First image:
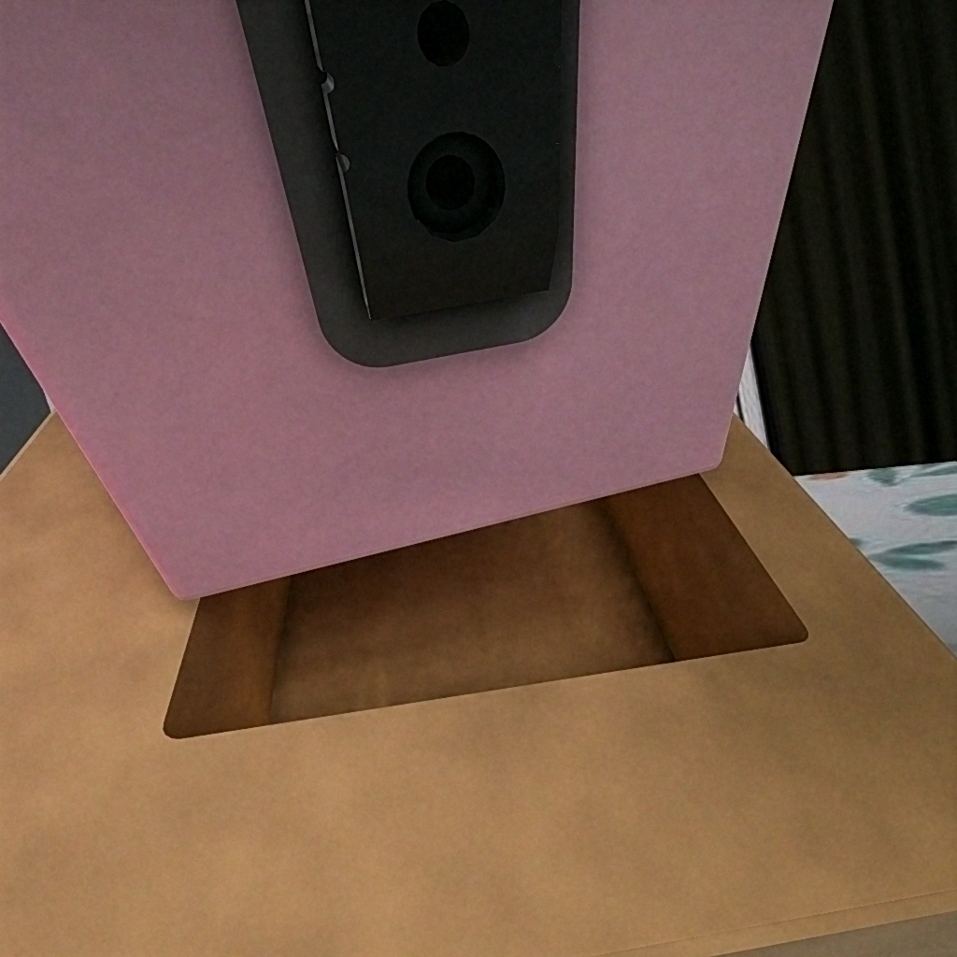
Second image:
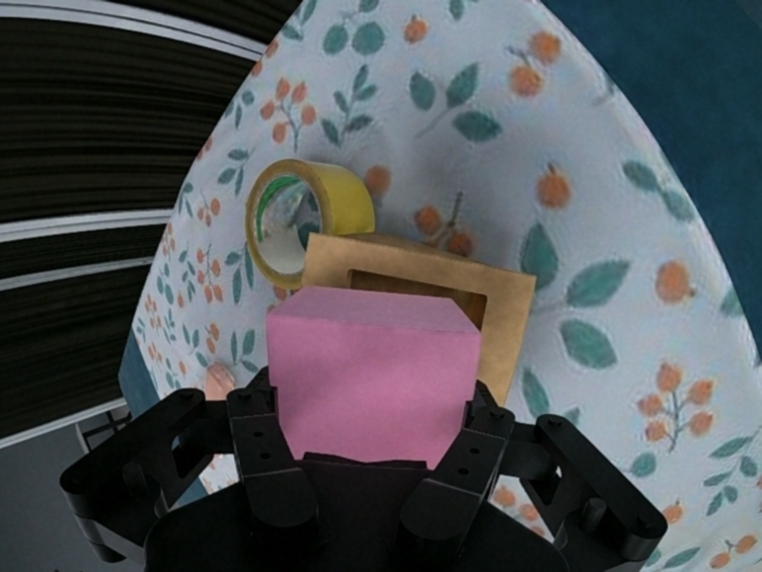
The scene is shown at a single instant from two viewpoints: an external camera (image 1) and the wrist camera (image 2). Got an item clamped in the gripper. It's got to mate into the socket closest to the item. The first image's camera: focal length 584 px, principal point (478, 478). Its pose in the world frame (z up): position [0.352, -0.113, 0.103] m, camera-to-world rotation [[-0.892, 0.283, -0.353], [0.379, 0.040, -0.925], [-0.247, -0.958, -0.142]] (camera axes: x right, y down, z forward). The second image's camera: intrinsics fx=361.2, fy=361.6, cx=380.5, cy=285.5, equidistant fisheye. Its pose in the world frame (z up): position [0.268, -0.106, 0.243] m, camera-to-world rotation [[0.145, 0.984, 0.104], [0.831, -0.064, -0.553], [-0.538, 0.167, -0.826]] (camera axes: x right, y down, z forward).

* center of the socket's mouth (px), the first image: (469, 478)
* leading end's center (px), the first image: (423, 394)
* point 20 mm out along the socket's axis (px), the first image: (468, 361)
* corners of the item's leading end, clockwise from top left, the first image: (231, 343), (548, 287), (733, 478), (176, 607)
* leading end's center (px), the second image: (374, 359)
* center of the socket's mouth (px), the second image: (407, 350)
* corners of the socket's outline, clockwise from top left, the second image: (348, 268), (491, 294), (459, 421), (327, 401)
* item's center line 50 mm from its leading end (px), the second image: (370, 409)
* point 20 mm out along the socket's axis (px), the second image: (411, 362)
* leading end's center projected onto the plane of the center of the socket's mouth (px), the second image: (375, 355)
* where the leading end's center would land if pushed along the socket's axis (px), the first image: (426, 425)
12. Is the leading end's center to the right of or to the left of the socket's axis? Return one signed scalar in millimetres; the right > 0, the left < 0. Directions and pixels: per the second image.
-17.0
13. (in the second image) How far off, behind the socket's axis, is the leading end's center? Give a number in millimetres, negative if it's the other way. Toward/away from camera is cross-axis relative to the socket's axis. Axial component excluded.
0.9
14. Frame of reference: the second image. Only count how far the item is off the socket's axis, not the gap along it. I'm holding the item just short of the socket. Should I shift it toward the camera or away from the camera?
I should shift it toward the camera.
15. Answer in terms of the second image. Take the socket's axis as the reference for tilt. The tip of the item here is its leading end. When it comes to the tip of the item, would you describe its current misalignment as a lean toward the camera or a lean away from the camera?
Toward
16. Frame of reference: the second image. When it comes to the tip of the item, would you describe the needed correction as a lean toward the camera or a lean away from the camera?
Away
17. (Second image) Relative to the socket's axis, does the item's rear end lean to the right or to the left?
left
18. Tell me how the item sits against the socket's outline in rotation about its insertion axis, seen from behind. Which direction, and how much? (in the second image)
Counterclockwise, 6 degrees
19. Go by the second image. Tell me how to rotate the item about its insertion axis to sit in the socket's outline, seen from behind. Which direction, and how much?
Clockwise, 6 degrees
